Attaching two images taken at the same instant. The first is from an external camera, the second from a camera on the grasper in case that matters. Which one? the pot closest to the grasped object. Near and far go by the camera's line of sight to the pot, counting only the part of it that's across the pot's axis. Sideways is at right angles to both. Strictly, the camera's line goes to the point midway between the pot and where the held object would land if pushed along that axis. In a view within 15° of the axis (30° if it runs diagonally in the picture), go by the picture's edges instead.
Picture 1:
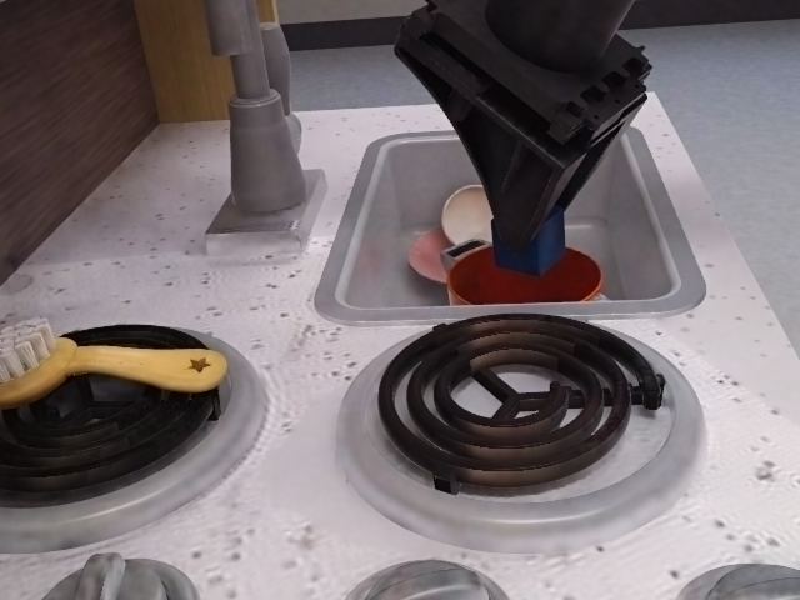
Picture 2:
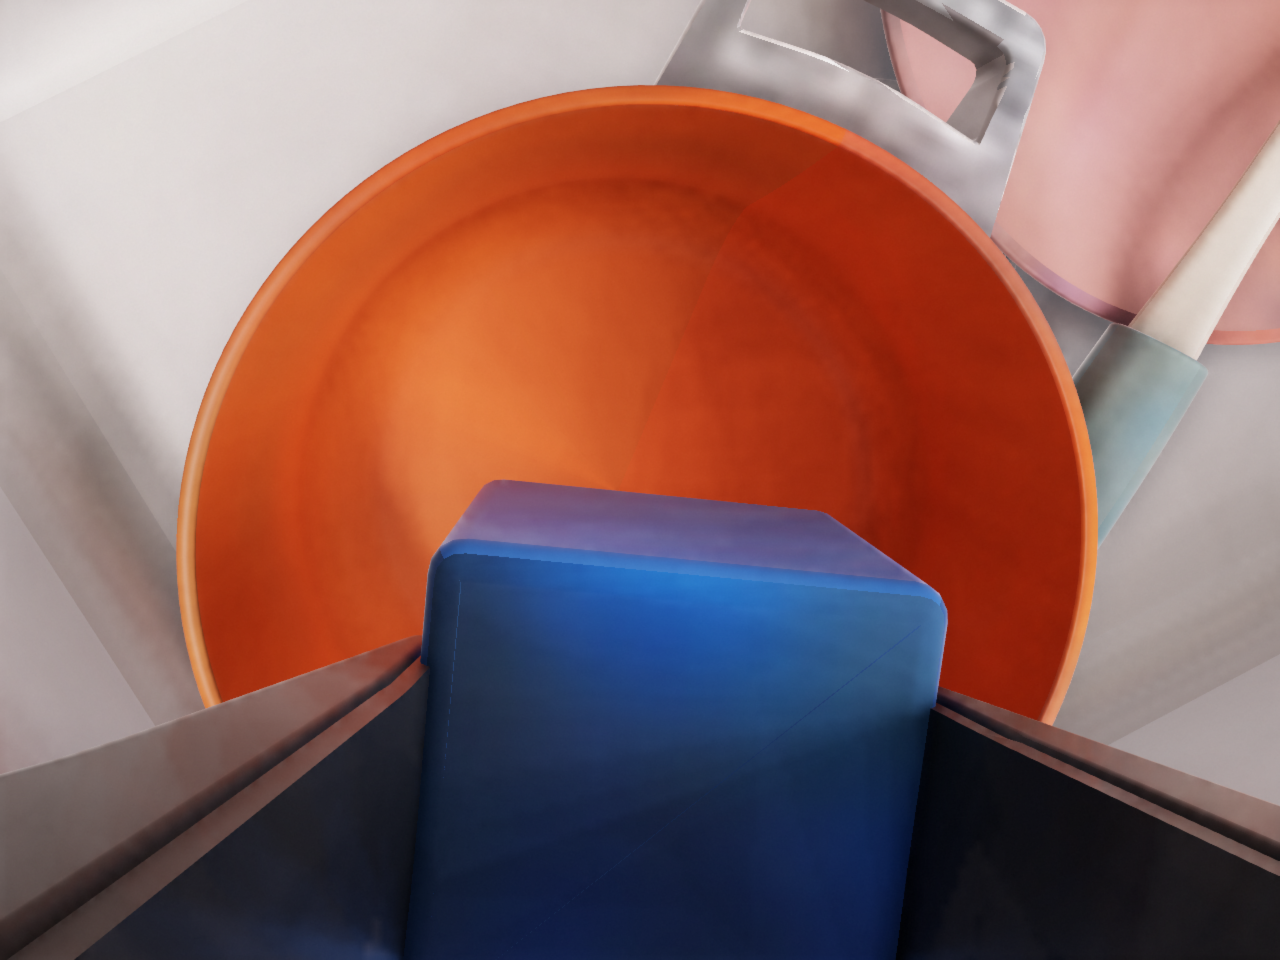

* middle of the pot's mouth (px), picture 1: [524, 275]
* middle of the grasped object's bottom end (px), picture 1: [530, 261]
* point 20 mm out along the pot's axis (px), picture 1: [523, 241]
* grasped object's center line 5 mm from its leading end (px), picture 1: [529, 252]
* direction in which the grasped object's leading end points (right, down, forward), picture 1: [0.13, 0.85, 0.52]
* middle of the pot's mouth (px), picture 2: [659, 569]
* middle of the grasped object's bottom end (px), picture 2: [641, 665]
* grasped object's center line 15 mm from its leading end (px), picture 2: [652, 733]
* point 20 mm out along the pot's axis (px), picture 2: [694, 634]
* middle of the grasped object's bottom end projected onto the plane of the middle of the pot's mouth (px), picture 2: [627, 626]
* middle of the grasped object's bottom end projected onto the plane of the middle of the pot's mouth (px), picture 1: [530, 279]
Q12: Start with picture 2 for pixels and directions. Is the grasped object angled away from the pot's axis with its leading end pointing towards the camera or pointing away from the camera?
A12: away
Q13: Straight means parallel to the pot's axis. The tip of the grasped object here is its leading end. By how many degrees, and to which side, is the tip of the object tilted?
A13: 3° to the right
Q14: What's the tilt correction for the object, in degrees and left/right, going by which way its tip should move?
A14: 3° left
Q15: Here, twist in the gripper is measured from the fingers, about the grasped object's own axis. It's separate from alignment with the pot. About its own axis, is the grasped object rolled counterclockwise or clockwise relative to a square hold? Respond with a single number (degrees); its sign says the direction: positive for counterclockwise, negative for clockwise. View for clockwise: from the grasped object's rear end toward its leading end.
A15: 0
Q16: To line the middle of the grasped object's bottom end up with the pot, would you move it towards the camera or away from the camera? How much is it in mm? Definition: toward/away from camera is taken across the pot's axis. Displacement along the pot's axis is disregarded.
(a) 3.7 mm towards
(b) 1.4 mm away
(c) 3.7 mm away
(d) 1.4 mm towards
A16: a
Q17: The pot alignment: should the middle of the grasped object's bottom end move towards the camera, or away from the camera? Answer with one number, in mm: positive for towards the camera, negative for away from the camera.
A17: 3.7
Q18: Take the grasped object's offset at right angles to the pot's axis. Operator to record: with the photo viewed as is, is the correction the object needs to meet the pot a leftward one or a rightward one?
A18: Rightward
